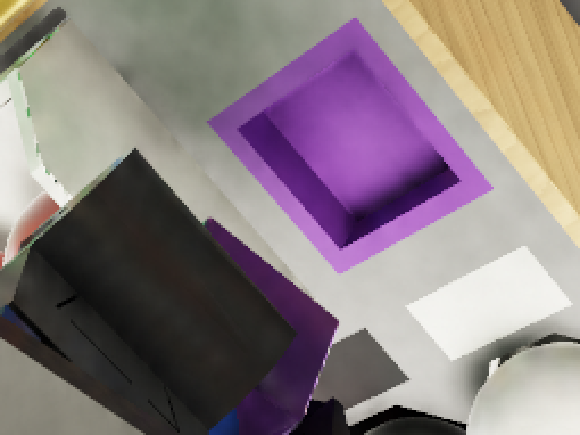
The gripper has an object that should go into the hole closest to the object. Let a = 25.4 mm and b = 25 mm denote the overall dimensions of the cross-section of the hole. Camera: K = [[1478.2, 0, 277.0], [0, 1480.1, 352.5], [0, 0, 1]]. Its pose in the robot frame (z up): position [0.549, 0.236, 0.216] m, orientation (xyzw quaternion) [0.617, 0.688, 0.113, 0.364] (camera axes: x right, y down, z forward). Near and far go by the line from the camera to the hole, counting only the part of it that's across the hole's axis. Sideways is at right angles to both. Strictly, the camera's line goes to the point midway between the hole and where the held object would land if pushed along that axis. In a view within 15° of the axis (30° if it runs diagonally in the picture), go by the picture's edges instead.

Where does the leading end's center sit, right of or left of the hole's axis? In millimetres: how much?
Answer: 1.6 mm left
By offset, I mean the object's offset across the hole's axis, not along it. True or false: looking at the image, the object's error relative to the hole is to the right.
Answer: False
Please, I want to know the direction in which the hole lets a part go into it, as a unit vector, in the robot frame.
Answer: [0.00, 0.00, -1.00]
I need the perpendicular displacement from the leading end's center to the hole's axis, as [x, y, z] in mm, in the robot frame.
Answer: [-2.9, 3.3, 0.0]
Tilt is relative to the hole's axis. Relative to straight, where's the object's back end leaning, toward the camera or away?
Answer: It's leaning toward the camera.
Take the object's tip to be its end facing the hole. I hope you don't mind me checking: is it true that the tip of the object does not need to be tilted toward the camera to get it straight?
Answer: No
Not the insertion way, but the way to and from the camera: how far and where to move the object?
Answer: 4.1 mm closer to the camera
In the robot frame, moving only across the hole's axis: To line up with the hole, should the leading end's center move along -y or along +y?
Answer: +y
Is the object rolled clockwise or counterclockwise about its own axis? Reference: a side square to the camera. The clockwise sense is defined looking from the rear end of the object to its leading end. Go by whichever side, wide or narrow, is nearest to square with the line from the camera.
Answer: clockwise
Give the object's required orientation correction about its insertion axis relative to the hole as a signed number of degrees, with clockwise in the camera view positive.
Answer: 11.4°
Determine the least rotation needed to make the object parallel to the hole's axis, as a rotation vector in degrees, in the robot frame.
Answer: [7, 4, 0]
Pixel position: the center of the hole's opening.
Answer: (347, 154)
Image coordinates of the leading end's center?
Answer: (228, 316)
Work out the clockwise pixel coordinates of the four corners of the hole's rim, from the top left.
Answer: (236, 126), (355, 48), (462, 184), (340, 250)
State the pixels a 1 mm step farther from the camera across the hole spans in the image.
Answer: 5.4
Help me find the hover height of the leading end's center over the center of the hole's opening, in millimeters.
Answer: 38.1
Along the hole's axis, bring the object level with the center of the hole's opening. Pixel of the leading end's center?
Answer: (326, 167)
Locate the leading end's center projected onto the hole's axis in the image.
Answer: (250, 304)
